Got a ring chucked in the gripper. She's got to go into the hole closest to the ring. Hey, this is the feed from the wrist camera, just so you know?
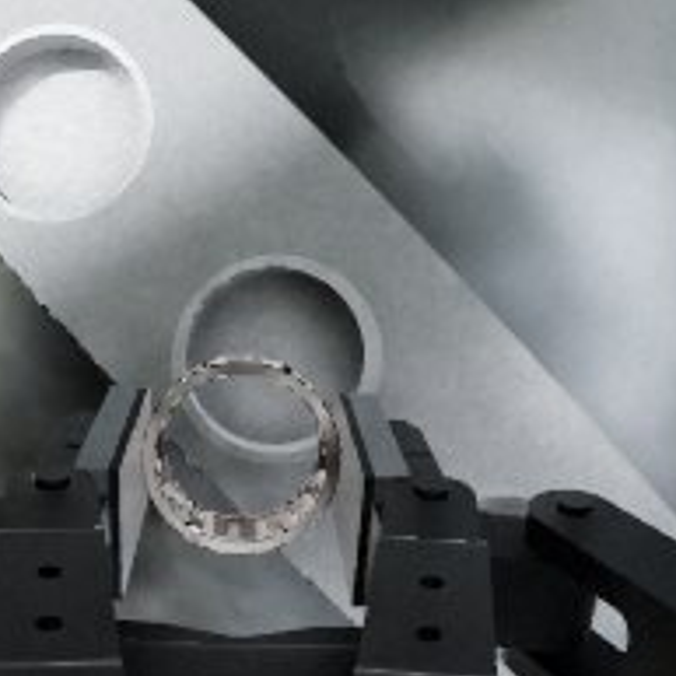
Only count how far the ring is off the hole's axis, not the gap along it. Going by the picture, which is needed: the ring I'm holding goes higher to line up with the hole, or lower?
higher

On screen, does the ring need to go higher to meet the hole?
Yes

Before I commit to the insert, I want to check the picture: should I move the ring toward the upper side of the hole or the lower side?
Move it toward the upper side in the picture.

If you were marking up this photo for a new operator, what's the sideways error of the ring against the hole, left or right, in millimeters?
Left, 7.3 mm
